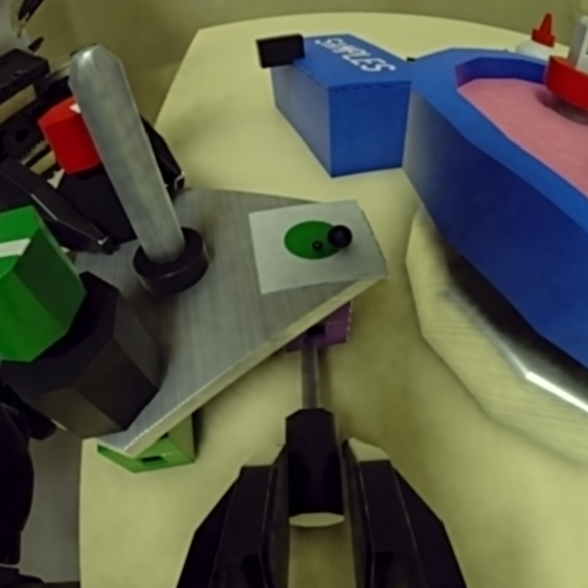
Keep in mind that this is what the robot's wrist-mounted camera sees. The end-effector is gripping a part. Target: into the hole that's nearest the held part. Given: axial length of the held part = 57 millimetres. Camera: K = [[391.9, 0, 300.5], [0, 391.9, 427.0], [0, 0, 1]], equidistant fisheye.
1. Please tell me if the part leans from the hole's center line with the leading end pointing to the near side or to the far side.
far side

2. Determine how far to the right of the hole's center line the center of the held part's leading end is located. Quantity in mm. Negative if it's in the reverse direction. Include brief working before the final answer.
Leading end at [307, 337], hole at [316, 331]
Gap along the axis ≈ 3.8 mm
Pushed straight in, it lands at [305, 327]
Its miss has a component of 9.8 px left
Scale that way ≈ 3.11 px/mm
Offset = 9.8 / 3.11 = 3.2 mm
Final answer: -3.2

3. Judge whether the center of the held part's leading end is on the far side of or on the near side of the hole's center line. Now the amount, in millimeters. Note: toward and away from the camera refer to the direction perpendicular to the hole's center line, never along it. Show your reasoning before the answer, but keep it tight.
Leading end at [307, 337], hole at [316, 331]
Gap along the axis ≈ 3.8 mm
Pushed straight in, it lands at [305, 327]
Its miss has a component of 6.0 px to the near side
Scale that way ≈ 1.72 px/mm
Offset = 6.0 / 1.72 = 3.5 mm
Final answer: 3.5 mm to the near side

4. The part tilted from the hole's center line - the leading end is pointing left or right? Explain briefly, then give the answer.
Leading end at [307, 337]
50 mm back along its center line: [314, 493]
If it were straight, that would be at [340, 495]
The difference has a component of 24.1 px left
At about 3.85 px/mm, that's 24.1 / 3.85 = 6.3 mm
Its tail end leans asin(6.3 / 50) = 7° that way, so its leading end points right
Final answer: right

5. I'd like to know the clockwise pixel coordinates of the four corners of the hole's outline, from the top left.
[306, 327], [325, 324], [325, 335], [307, 338]
